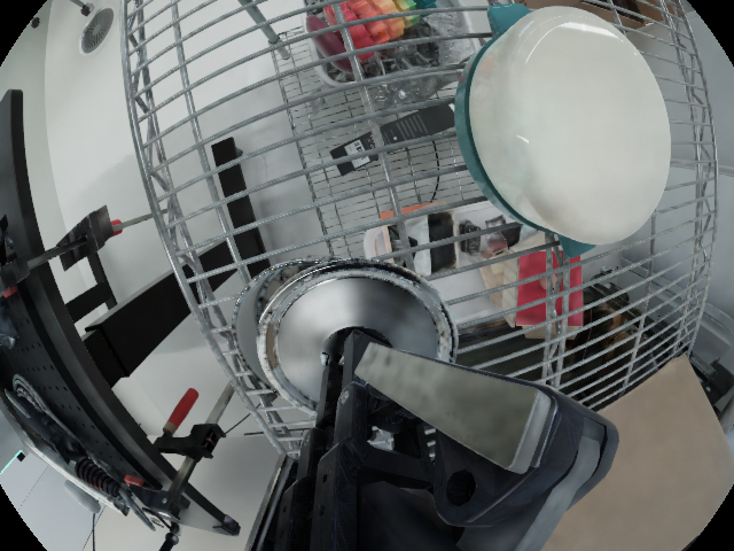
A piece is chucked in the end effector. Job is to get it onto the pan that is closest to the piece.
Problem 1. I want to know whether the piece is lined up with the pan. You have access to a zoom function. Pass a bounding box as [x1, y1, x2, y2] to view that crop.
[150, 90, 560, 500]
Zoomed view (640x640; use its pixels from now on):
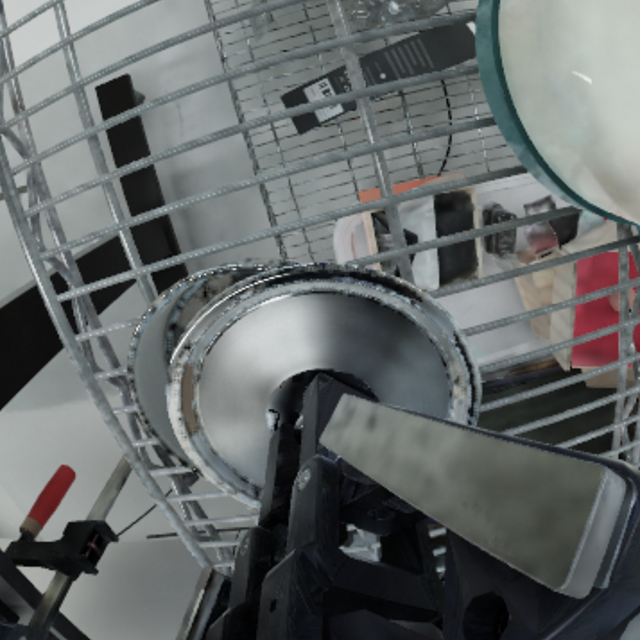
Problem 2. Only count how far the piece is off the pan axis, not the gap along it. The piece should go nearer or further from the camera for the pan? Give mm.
Further, 10 mm.
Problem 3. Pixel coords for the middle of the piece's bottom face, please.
[323, 410]
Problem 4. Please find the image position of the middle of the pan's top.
[257, 400]
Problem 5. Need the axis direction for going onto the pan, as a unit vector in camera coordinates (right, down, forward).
[-0.02, -0.34, 0.94]
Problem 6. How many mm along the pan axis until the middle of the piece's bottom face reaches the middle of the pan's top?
15 mm
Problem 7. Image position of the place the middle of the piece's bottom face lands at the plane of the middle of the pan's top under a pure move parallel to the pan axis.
[324, 385]
